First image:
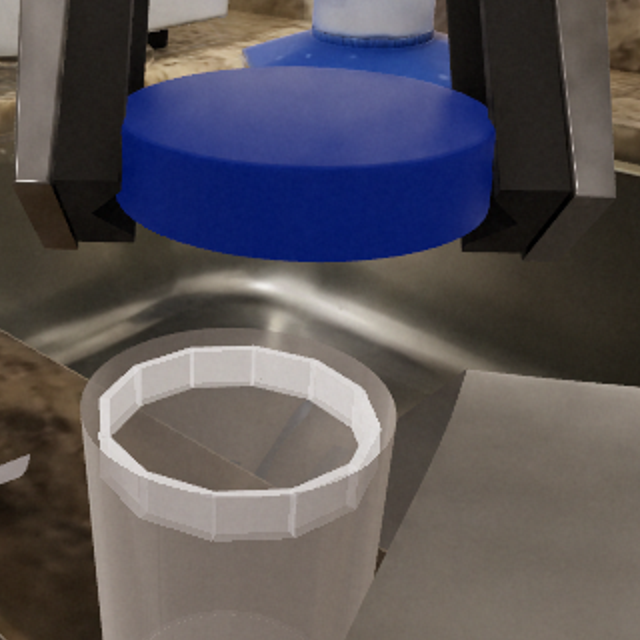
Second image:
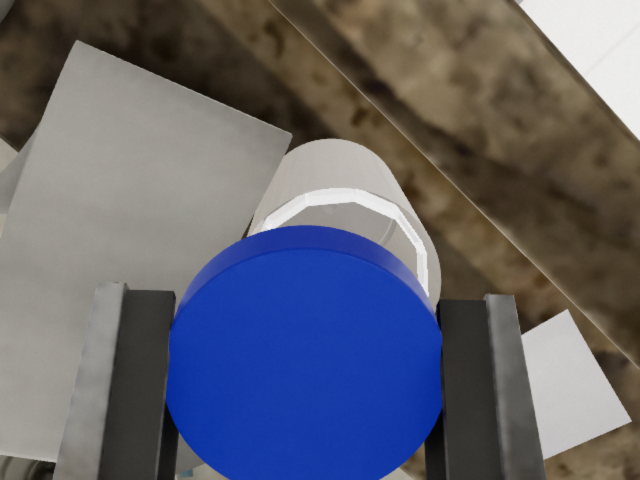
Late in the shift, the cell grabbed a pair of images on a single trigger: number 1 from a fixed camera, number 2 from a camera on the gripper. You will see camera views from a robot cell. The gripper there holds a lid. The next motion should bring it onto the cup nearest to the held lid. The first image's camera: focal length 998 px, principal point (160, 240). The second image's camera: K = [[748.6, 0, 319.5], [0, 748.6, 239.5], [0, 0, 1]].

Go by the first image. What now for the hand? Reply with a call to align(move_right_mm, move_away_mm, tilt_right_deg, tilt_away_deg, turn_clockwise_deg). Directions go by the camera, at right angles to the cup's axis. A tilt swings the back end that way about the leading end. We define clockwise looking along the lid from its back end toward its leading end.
align(-7.2, 2.0, 0, 0, 0)
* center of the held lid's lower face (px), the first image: (298, 187)
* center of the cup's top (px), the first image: (236, 412)
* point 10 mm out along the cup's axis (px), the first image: (237, 349)
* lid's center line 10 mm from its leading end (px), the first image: (301, 109)
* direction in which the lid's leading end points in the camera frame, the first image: [0.01, 0.92, 0.39]
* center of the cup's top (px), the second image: (338, 282)
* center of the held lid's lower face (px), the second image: (305, 351)
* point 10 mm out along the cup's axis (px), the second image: (340, 302)
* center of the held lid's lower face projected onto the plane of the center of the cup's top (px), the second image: (305, 272)
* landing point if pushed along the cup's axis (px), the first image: (288, 422)
